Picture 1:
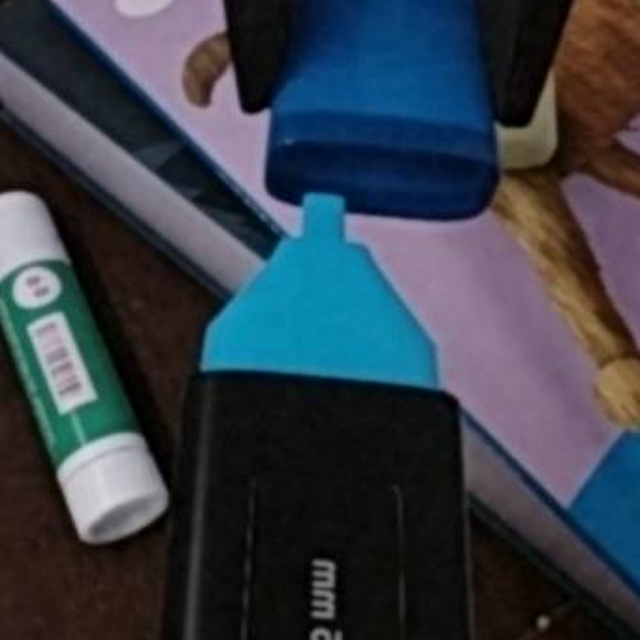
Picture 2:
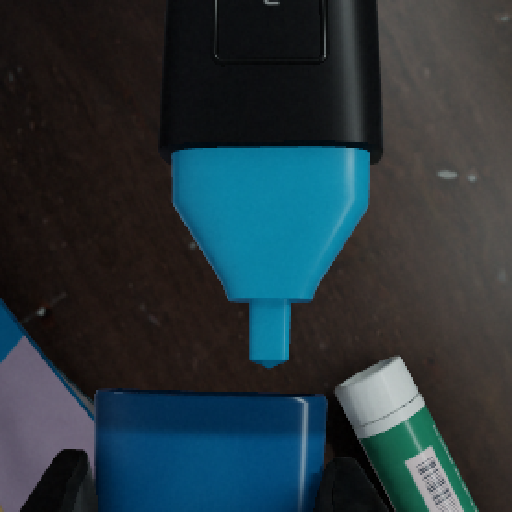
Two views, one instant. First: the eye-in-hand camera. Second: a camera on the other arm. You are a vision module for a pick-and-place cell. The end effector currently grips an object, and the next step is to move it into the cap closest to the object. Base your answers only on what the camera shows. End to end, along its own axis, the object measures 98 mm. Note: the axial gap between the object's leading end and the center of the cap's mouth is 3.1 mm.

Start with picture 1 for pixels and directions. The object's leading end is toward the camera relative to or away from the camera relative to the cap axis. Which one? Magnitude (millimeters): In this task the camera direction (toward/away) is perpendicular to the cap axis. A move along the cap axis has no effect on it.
Toward, 2 mm
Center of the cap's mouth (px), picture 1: (381, 183)
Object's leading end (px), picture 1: (324, 194)
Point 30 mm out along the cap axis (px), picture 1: (384, 428)
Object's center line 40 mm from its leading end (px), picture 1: (315, 556)
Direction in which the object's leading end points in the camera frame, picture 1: [0.04, -0.82, 0.58]
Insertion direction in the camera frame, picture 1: [0.04, -0.81, 0.58]
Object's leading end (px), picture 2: (268, 368)
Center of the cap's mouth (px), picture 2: (211, 393)
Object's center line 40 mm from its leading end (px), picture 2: (271, 44)
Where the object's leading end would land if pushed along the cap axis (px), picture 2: (268, 395)
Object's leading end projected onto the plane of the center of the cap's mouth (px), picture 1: (324, 171)
